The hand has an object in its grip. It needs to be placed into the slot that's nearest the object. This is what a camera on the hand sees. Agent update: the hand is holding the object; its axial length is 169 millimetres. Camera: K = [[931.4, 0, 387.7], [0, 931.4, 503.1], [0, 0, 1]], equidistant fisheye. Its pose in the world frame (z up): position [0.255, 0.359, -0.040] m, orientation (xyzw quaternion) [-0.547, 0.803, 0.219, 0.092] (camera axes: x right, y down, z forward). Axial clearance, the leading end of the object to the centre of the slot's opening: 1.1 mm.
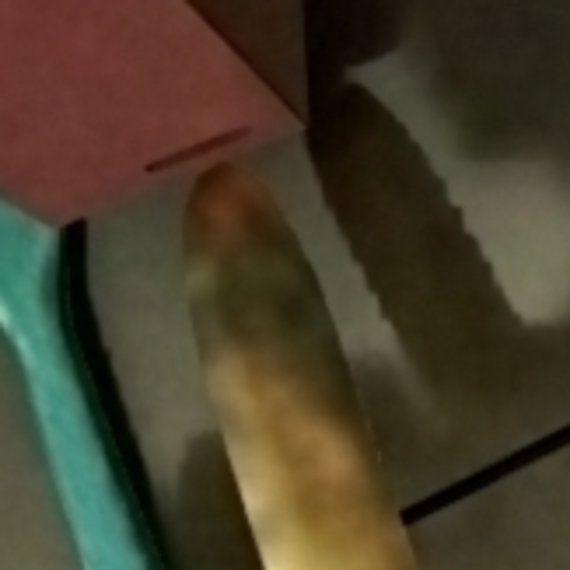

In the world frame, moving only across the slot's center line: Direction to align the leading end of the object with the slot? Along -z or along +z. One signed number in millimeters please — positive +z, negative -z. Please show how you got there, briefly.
Move right ≈ -1.7 mm, along [-0.36, -0.75, -0.56]
Move farther from the camera ≈ -2.6 mm, along [-0.25, 0.65, -0.72]
z: -1.7 × -0.56 + -2.6 × -0.72 = 2.8 mm
Answer: 2.8
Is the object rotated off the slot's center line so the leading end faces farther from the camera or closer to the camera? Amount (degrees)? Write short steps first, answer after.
If it were straight, the object would be seen about 55° from end-on
It's seen about 62° from end-on
Its back end leans 62 - 55 = 7° farther from the camera, so its leading end points closer to the camera
Answer: 7° closer
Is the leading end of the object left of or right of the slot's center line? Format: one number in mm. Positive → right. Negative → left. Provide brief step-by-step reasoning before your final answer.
Leading end at x=211, y=168, slot at x=197, y=149
Gap along the axis ≈ 1.1 mm
Pushed straight in, it lands at x=211, y=161
Its miss has a component of 13.7 px right
Scale that way ≈ 7.96 px/mm
Offset = 13.7 / 7.96 = 1.7 mm
Answer: 1.7
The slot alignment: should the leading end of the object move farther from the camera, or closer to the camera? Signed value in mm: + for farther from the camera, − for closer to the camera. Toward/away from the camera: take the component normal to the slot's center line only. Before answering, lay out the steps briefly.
Leading end at x=211, y=168, slot at x=197, y=149
Gap along the axis ≈ 1.1 mm
Pushed straight in, it lands at x=211, y=161
Its miss has a component of 11.9 px farther from the camera
Scale that way ≈ 4.55 px/mm
Offset = 11.9 / 4.55 = 2.6 mm
Answer: -2.6
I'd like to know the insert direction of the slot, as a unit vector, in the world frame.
[0.90, -0.12, -0.42]
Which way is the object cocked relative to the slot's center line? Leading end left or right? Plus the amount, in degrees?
14° left
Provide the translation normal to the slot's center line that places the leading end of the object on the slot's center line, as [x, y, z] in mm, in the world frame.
[1.3, -0.4, 2.8]
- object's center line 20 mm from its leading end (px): x=253, y=309
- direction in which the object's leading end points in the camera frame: [-0.31, -0.95, 0.09]
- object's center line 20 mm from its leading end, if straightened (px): x=212, y=308
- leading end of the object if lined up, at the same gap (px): x=197, y=156
